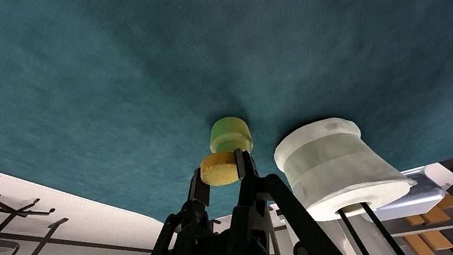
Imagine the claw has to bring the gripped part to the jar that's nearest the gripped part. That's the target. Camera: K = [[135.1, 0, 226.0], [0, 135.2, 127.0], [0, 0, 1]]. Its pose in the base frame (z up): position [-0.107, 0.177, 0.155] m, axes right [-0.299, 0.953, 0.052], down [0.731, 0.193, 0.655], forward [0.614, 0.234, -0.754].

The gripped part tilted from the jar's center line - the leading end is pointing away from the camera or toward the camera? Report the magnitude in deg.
toward, 3°
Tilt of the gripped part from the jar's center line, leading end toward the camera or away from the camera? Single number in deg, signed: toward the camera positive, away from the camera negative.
3
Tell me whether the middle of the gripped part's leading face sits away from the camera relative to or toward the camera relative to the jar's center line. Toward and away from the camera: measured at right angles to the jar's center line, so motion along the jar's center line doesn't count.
toward
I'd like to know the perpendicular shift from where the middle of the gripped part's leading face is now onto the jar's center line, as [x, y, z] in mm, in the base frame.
[3.0, 15.9, 0.0]
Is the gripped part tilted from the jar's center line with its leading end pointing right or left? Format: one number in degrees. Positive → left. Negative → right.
6
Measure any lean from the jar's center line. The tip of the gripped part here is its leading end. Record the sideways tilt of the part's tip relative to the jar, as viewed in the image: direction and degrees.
Left, 6°
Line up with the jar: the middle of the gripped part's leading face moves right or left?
right
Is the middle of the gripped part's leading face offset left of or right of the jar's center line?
left
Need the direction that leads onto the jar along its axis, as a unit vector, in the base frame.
[0.00, 0.00, -1.00]
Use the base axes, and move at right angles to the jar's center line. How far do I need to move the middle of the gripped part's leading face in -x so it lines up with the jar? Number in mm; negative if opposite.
-3.0
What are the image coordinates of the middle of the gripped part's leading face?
(221, 163)
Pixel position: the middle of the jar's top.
(232, 158)
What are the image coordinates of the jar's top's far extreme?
(232, 168)
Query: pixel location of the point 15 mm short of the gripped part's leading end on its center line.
(223, 176)
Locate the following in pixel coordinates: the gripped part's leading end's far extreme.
(222, 173)
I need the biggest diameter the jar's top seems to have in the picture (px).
34 px
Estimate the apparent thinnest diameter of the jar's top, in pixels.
20 px
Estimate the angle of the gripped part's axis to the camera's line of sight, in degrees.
59°
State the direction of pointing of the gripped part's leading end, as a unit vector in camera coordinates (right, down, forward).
[-0.16, -0.68, 0.71]
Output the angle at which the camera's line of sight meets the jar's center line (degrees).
54°
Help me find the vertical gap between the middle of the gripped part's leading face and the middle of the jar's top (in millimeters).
11.4 mm
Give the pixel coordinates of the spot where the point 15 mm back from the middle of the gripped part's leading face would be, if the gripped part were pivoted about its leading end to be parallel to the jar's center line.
(221, 175)
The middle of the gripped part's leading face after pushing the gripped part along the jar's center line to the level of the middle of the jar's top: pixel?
(221, 155)
